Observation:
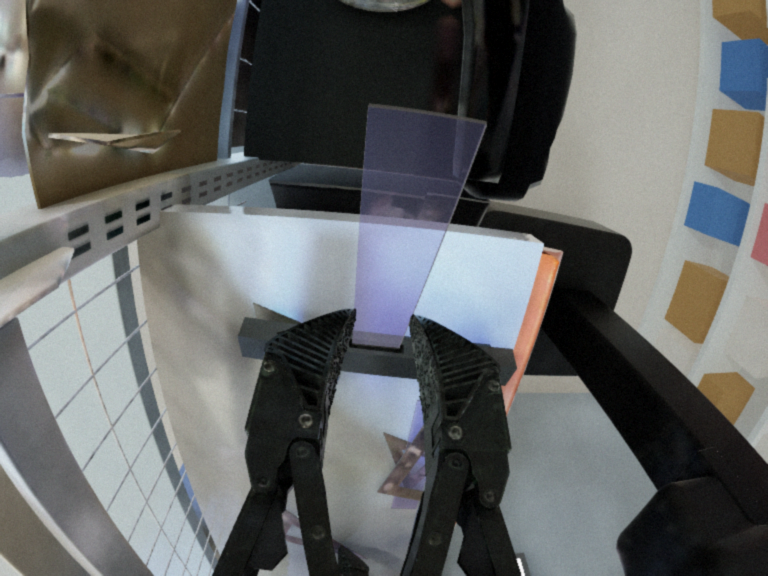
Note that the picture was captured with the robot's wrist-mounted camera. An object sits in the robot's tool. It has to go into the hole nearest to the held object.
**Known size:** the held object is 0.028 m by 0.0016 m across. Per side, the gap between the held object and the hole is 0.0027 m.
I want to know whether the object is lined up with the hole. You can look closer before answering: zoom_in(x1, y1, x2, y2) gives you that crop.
zoom_in(260, 140, 510, 390)
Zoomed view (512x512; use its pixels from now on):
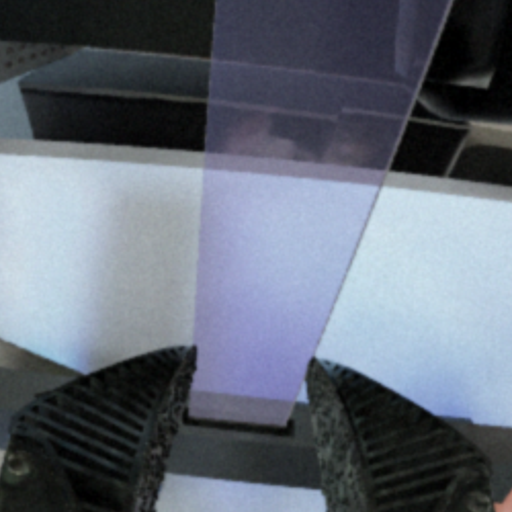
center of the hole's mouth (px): (238, 422)
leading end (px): (236, 421)
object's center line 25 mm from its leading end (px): (244, 389)
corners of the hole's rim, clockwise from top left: (183, 406), (294, 419), (294, 437), (181, 424)
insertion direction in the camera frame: [-0.14, 0.73, 0.67]
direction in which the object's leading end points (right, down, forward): [-0.10, 0.47, 0.88]
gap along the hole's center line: 2.4 mm
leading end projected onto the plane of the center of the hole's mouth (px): (235, 425)
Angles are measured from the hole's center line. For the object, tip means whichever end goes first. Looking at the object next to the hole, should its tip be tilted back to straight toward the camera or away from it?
Its tip should be tilted back toward the camera.
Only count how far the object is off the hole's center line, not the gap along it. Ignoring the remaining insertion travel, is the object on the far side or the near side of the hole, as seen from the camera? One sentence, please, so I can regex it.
It is on the near side.
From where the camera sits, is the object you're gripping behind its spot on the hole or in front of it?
In front
